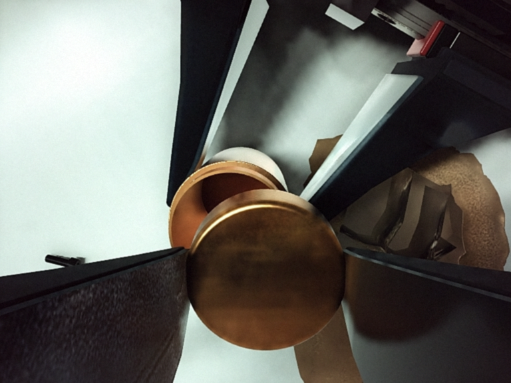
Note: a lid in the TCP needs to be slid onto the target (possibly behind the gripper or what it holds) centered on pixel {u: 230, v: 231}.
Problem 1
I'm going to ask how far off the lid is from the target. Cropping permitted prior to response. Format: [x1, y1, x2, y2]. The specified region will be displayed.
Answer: [110, 70, 410, 370]
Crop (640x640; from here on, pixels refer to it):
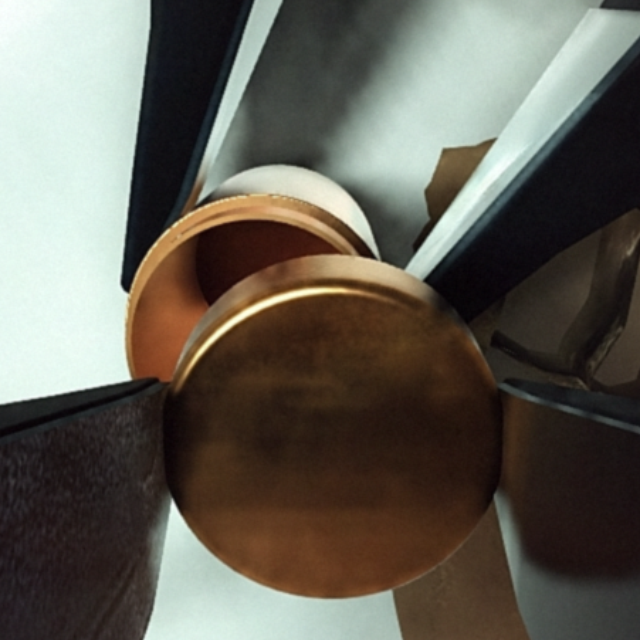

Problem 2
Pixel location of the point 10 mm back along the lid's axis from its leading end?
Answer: (333, 447)

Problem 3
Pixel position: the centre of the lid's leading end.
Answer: (331, 407)

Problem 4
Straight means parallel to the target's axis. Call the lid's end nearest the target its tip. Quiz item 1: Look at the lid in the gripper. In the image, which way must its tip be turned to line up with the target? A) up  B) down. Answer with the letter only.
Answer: B

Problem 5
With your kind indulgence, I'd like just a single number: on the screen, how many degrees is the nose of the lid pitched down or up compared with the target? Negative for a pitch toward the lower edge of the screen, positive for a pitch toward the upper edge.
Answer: +5°

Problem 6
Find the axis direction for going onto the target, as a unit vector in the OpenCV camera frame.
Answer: [0.01, -0.16, 0.99]

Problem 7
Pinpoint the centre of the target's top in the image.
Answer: (256, 344)

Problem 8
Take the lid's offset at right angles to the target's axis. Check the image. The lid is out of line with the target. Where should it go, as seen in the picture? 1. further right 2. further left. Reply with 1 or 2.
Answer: 2

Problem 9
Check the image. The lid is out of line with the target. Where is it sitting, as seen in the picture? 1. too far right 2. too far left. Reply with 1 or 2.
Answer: 1

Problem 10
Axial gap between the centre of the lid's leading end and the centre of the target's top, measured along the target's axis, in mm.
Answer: Unclear from nearly end-on: about 5 to 18 mm. A look from the side would help.

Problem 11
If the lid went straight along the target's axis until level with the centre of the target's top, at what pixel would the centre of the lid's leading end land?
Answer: (330, 379)

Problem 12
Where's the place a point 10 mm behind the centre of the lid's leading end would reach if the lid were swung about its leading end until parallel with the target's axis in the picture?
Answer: (331, 439)

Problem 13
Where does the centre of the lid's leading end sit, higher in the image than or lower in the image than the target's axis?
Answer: Lower

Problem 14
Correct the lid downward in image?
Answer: No

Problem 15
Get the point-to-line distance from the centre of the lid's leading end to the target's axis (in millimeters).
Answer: 9.5 mm

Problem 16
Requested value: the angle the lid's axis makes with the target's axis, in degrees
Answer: 5 degrees
